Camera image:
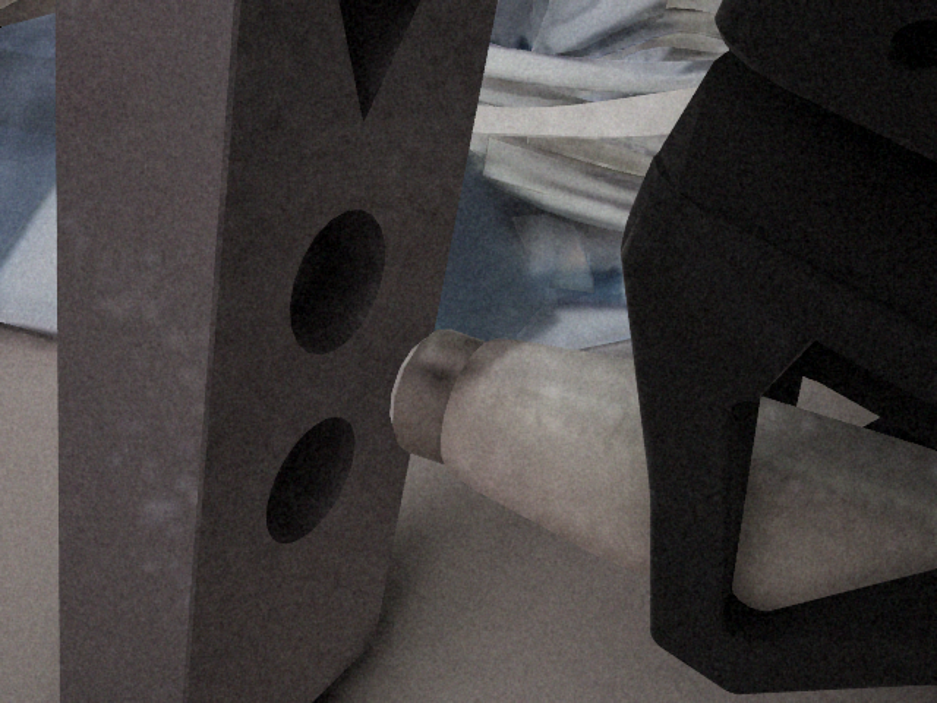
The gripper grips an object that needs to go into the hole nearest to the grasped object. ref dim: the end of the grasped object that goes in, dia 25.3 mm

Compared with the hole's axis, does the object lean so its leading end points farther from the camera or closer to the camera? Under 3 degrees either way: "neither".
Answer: farther
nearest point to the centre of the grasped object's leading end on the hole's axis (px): [453, 328]

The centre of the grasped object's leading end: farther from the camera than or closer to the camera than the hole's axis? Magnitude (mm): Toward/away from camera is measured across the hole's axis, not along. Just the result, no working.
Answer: closer, 3.4 mm

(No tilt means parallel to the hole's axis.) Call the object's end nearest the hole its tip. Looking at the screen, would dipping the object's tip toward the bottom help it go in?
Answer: No

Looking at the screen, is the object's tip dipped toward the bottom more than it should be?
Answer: Yes
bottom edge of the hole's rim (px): [310, 354]

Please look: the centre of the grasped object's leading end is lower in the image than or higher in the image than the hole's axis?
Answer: lower

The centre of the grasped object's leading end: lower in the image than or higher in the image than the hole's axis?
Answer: lower
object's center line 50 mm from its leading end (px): [698, 483]
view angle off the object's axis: 62 degrees
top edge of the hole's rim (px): [370, 213]
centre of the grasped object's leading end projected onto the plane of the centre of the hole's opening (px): [307, 337]
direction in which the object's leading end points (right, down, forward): [-0.86, -0.27, 0.44]
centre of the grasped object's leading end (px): [420, 387]
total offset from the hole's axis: 12.4 mm
